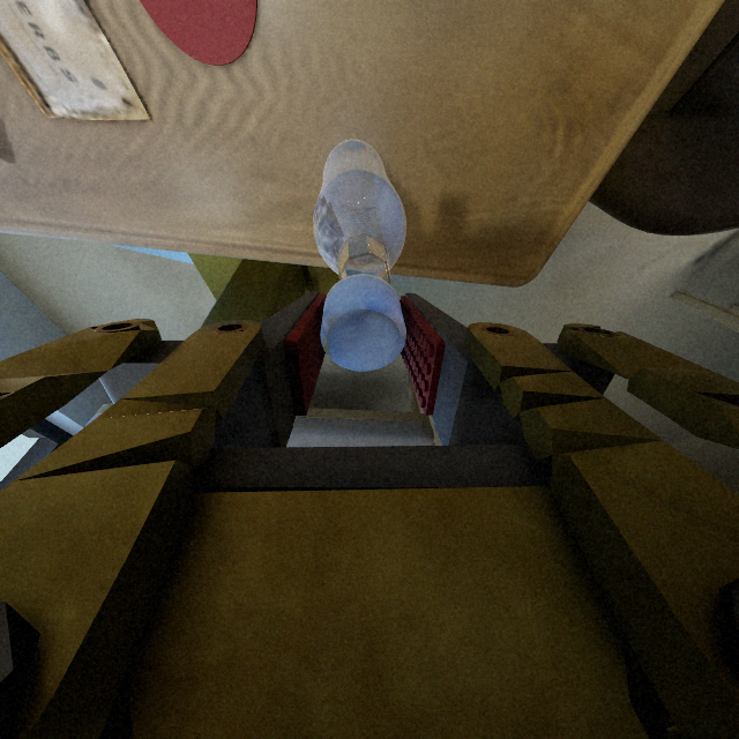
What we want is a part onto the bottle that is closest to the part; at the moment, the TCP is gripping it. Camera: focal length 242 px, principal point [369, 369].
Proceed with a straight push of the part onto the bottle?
Not yet. Swing the part's back end 6° away from the camera, pivoting on its leading end. Move the part 3 mm right. Then push it straight on.
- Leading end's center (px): [362, 310]
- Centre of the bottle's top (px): [365, 278]
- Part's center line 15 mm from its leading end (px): [363, 330]
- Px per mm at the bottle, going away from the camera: 1.9
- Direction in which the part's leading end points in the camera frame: [-0.04, -0.68, 0.73]
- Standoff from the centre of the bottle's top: 27 mm
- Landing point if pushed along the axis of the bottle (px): [360, 278]
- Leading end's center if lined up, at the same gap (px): [368, 310]
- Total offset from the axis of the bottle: 3 mm
